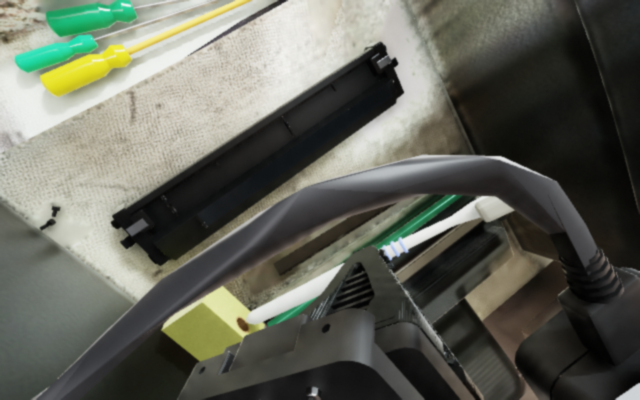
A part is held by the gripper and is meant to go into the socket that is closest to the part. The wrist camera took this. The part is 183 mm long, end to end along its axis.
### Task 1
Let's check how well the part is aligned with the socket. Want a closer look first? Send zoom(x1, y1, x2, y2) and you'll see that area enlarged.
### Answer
zoom(200, 280, 300, 380)
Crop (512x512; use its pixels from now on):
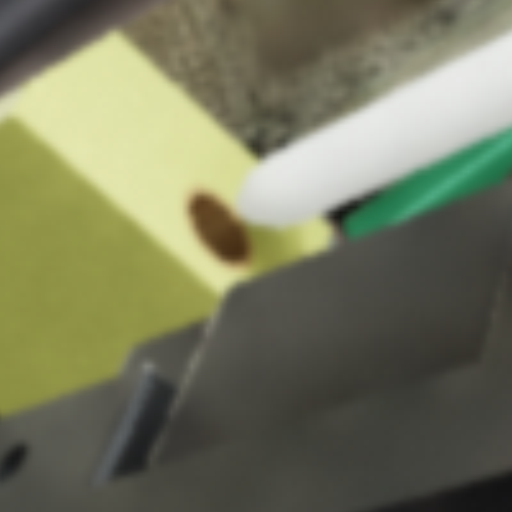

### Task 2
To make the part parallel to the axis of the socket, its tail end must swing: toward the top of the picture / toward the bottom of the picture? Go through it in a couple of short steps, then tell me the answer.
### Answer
Leading end at (245, 209)
30 mm back along its center line: (417, 126)
If it were straight, that would be at (408, 109)
The difference has a component of 18.7 px toward the bottom of the picture
At about 8.19 px/mm, that's 18.7 / 8.19 = 2.3 mm
Its tail end leans asin(2.3 / 30) = 4° that way, so its leading end points toward the top of the picture
Answer: Up

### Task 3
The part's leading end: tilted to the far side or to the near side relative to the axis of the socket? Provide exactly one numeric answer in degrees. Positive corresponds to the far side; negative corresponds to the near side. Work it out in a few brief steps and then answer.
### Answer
If it were straight, the part would be seen about 48° from end-on
It's seen about 48° from end-on
Its tail end leans 48 - 48 = 0°
Answer: 0

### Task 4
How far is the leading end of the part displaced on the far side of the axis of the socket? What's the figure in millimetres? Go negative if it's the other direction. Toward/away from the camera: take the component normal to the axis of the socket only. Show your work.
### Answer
Leading end at (245, 209), socket at (218, 228)
Gap along the axis ≈ 6.9 mm
Pushed straight in, it lands at (209, 231)
Its miss has a component of 9.0 px to the near side
Scale that way ≈ 5.56 px/mm
Offset = 9.0 / 5.56 = 1.6 mm
Answer: -1.6

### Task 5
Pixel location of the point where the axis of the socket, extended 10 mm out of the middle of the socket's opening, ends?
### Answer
(269, 197)

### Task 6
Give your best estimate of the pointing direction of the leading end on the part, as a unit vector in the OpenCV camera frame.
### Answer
[-0.80, 0.49, 0.34]
